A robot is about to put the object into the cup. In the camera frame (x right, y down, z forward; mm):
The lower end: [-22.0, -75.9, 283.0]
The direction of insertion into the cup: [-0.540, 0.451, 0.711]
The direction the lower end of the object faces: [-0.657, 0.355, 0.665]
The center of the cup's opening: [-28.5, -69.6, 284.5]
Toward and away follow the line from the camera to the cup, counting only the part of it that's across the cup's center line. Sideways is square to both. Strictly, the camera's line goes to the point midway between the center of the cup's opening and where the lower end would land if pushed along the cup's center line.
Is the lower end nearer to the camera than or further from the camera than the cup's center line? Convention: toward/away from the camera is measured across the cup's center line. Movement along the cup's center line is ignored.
further
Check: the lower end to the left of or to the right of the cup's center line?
right
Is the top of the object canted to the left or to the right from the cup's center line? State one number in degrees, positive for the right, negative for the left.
9
